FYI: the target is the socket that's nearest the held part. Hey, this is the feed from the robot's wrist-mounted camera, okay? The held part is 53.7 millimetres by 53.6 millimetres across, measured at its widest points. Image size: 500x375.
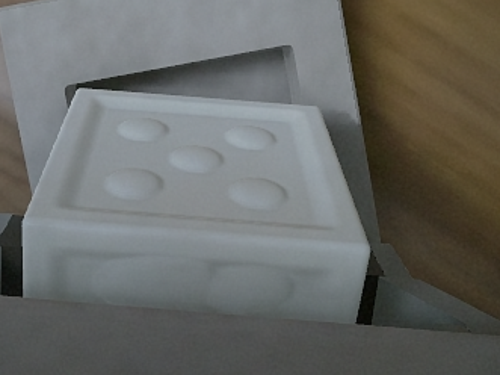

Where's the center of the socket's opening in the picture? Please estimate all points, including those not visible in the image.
(198, 178)
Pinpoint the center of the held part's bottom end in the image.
(188, 200)
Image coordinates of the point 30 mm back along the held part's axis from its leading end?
(186, 281)
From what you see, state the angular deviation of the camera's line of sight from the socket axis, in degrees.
11°
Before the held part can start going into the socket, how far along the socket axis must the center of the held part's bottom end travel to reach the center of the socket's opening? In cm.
Unclear when looking along the axis: roughly 0.3 to 2.2 cm. A look from the side would settle it.
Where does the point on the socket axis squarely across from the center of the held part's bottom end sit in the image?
(199, 187)
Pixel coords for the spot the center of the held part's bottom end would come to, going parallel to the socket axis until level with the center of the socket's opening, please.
(188, 191)
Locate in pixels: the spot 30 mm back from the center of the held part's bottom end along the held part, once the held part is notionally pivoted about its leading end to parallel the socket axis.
(190, 234)
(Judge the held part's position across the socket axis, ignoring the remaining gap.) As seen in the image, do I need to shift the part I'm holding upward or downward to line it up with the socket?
upward
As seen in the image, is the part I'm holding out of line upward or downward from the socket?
downward
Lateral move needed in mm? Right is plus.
2 mm
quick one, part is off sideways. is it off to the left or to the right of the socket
to the left
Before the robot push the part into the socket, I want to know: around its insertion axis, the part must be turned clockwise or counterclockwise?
Counterclockwise
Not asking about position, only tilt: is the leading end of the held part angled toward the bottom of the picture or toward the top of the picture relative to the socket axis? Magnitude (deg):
up, 19°
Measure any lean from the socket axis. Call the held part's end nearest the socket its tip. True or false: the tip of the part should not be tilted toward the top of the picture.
True
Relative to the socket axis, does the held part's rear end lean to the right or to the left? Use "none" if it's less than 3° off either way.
none
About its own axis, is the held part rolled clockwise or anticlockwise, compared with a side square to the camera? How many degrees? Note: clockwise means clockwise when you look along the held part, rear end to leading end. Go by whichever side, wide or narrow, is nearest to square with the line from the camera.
clockwise, 3°
